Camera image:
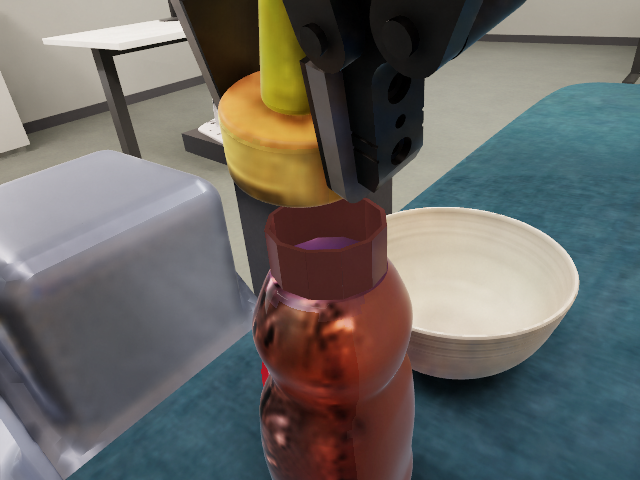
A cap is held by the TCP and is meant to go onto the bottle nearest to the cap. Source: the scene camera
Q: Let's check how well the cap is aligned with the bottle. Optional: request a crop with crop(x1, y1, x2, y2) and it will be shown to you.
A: crop(160, 0, 510, 350)
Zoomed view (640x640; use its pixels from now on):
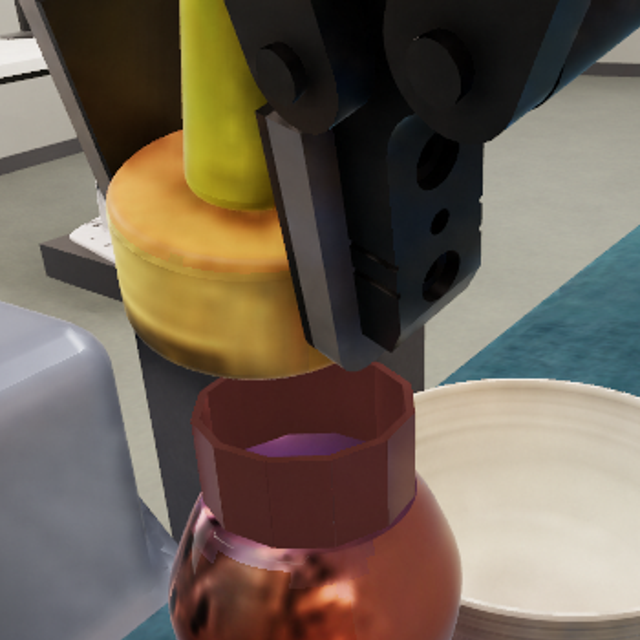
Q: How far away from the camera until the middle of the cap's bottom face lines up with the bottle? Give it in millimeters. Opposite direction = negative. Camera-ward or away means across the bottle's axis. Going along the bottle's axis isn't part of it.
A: -6
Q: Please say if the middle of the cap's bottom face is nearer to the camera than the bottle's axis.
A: no
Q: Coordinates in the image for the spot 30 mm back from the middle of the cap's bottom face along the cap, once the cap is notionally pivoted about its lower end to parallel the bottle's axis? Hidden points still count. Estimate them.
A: (239, 86)
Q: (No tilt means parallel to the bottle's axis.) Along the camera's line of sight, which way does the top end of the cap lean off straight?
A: Toward the camera
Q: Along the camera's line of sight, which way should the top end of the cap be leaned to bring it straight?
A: Away from the camera
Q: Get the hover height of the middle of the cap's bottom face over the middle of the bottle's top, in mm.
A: 16 mm
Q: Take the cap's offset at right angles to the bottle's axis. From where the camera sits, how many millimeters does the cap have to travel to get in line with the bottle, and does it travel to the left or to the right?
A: 5 mm, to the right
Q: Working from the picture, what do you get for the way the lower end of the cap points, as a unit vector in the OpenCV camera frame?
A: [0.01, 0.69, 0.72]
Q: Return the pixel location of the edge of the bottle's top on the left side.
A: (191, 411)
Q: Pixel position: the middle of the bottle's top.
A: (302, 401)
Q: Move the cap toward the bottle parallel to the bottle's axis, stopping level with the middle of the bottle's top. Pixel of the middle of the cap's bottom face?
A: (269, 386)
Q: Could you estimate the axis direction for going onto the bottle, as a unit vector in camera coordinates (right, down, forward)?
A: [0.07, 0.85, 0.51]
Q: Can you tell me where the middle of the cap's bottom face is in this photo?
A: (260, 295)
